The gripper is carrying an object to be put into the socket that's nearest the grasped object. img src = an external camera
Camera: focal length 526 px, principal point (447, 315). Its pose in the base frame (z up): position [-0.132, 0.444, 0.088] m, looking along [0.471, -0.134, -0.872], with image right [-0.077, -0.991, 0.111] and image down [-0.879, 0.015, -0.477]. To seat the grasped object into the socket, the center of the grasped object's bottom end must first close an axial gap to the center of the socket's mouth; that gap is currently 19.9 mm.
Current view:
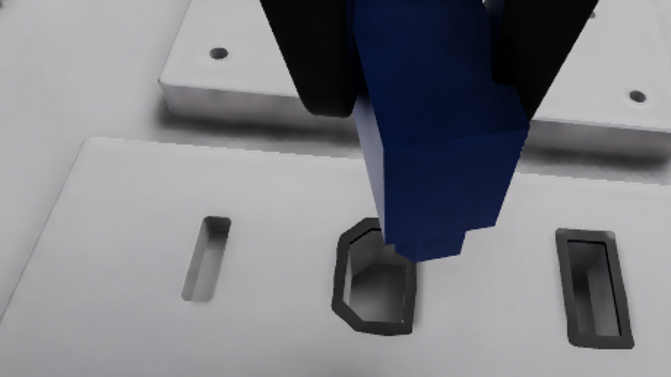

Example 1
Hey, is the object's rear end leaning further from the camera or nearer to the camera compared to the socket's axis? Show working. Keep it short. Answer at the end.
If it were straight, the object would be seen about 40° from end-on
It's seen about 33° from end-on
Its rear end leans 40 - 33 = 7° nearer to the camera, so its lower end points further from the camera
So: nearer
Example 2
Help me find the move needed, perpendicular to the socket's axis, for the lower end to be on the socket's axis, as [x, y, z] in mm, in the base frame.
[2.5, 5.3, 0.0]
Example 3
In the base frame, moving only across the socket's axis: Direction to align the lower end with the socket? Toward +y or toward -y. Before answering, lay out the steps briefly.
Move to the right ≈ -5.4 mm, along [-0.06, -1.00, 0.00]
Move further from the camera ≈ 2.2 mm, along [1.00, -0.06, 0.00]
y: -5.4 × -1.0 + 2.2 × -0.06 = 5.3 mm
So: +y
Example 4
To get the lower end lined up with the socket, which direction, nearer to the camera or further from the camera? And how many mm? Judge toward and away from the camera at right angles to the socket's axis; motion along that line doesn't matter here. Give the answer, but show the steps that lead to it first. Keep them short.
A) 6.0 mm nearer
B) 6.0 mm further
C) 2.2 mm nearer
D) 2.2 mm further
Lower end at (415, 205), socket at (375, 272)
Gap along the axis ≈ 19.9 mm
Pushed straight in, it lands at (408, 284)
Its miss has a component of 11.1 px nearer to the camera
Scale that way ≈ 5.1 px/mm
Offset = 11.1 / 5.1 = 2.2 mm
So: D
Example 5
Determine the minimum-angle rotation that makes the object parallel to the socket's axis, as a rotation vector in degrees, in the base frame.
[1, 7, 0]
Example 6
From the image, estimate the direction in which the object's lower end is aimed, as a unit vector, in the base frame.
[0.13, -0.02, -0.99]
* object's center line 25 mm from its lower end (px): (427, 48)
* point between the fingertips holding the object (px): (430, 110)
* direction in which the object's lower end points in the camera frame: [-0.10, 0.36, 0.93]
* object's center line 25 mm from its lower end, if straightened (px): (430, 23)
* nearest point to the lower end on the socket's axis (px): (374, 190)
